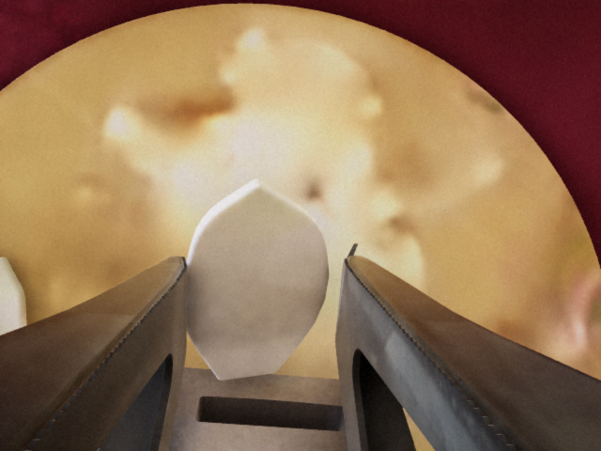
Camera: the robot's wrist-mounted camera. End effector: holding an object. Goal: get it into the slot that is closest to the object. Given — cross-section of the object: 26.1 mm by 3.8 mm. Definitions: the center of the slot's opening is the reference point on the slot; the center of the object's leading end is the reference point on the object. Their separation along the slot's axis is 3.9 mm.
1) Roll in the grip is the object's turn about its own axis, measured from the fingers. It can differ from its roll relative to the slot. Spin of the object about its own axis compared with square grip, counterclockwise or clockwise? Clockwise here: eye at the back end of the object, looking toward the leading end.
Counterclockwise

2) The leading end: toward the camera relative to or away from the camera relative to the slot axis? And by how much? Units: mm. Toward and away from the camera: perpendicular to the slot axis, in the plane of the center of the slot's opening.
Away, 5 mm

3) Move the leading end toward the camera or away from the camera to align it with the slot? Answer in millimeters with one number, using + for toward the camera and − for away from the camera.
5

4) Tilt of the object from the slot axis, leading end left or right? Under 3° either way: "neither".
neither

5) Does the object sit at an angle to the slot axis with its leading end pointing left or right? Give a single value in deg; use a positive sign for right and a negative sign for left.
0.3

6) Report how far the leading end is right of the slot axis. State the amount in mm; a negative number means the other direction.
-6

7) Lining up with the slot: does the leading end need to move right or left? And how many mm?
Right, 6 mm

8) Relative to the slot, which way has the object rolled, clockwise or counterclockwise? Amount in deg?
Counterclockwise, 10.1°

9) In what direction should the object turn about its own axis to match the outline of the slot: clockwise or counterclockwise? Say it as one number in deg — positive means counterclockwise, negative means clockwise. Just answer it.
-10.1

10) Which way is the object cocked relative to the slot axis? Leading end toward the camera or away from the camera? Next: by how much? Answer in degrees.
Toward, 0.7°

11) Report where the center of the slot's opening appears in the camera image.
x=272, y=413

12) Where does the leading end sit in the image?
x=244, y=374

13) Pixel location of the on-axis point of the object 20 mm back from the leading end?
x=253, y=290

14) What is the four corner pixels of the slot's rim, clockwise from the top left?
x=199, y=394, x=344, y=405, x=348, y=431, x=195, y=421

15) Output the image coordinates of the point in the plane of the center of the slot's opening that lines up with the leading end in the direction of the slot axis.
x=243, y=388
